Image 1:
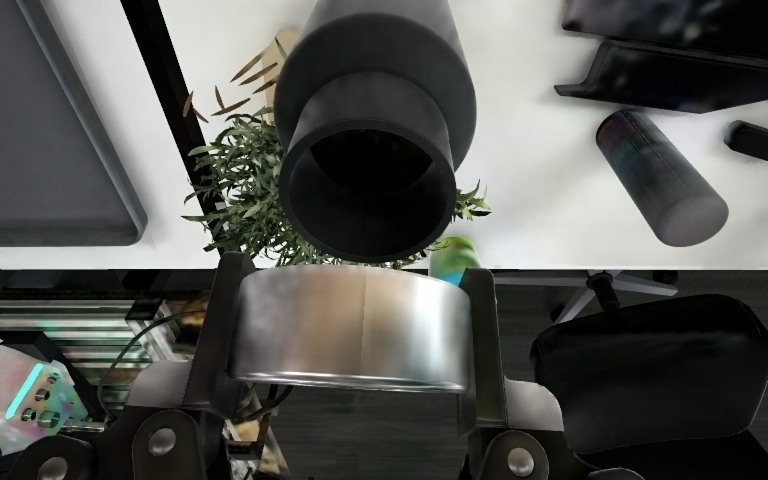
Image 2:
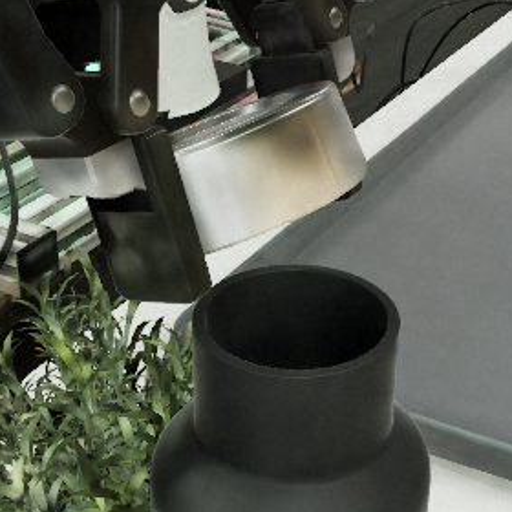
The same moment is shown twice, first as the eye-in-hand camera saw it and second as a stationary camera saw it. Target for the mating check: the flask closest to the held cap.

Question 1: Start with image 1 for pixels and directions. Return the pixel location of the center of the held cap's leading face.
(356, 294)
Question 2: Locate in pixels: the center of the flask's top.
(367, 201)
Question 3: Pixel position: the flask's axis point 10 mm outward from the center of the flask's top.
(364, 224)
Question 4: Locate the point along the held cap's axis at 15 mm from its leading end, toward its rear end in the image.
(351, 354)
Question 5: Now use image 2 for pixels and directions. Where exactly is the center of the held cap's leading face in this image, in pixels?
(255, 214)
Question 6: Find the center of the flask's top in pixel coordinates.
(297, 315)
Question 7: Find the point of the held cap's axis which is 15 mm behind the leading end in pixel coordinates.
(230, 154)
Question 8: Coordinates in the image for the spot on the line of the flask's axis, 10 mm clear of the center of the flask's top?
(298, 280)
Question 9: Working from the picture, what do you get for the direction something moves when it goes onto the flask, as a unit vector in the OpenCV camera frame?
[-0.11, 0.86, 0.49]
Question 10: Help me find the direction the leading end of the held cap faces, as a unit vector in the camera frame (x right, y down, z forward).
[0.34, 0.90, 0.27]
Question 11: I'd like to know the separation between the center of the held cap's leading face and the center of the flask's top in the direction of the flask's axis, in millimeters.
22.9
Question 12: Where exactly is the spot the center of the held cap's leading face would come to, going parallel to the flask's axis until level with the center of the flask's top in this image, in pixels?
(255, 296)
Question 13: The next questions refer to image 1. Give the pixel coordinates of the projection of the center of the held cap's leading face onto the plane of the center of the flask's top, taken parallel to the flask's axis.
(362, 236)
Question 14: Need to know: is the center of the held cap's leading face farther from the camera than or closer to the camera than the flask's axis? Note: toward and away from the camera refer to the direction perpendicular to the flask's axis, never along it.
Farther
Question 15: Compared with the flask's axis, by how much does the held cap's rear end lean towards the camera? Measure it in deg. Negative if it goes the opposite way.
-29
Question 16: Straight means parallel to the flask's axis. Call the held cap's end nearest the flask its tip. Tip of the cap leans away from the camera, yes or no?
No
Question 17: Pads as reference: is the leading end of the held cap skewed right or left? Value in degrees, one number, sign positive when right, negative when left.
0
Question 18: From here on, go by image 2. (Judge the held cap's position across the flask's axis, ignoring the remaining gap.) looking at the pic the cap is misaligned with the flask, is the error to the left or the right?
to the left
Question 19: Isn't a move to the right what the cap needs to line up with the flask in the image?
Yes
